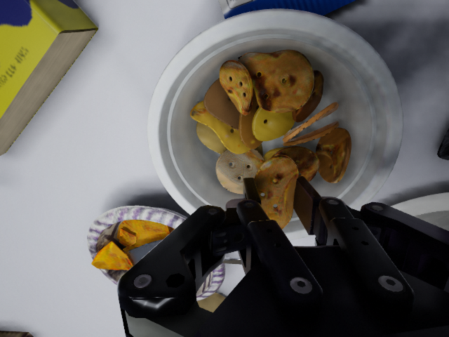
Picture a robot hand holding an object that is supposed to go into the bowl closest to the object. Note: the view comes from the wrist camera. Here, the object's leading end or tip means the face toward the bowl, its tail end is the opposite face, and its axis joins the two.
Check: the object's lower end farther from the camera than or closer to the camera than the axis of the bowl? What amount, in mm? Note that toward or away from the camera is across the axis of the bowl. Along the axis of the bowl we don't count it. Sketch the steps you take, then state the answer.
Leading end at (272, 194), bowl at (264, 154)
Gap along the axis ≈ 4.0 mm
Pushed straight in, it lands at (272, 191)
Its miss has a component of 36.5 px farther from the camera
Scale that way ≈ 1.29 px/mm
Offset = 36.5 / 1.29 = 28.3 mm
Final answer: farther, 28.3 mm
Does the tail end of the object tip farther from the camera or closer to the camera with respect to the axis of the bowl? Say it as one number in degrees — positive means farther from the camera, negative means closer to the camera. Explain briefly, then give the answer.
Leading end at (272, 194)
10 mm back along its center line: (273, 201)
If it were straight, that would be at (272, 203)
The difference has a component of 1.9 px closer to the camera
At about 1.24 px/mm, that's 1.9 / 1.24 = 1.5 mm
Its tail end leans asin(1.5 / 10) = 9° that way, so its leading end points farther from the camera
Final answer: -9
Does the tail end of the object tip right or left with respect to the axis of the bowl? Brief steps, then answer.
Leading end at (272, 194)
10 mm back along its center line: (273, 201)
If it were straight, that would be at (272, 203)
The difference has a component of 1.1 px right
At about 1.59 px/mm, that's 1.1 / 1.59 = 0.7 mm
Its tail end leans asin(0.7 / 10) = 4° that way, so its leading end points left
Final answer: right
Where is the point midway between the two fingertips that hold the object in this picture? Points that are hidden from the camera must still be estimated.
(272, 189)
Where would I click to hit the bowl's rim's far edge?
(267, 235)
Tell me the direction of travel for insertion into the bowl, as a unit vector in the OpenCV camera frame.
[0.14, -0.51, 0.85]
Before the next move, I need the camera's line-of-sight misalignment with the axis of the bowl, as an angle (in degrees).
27 degrees
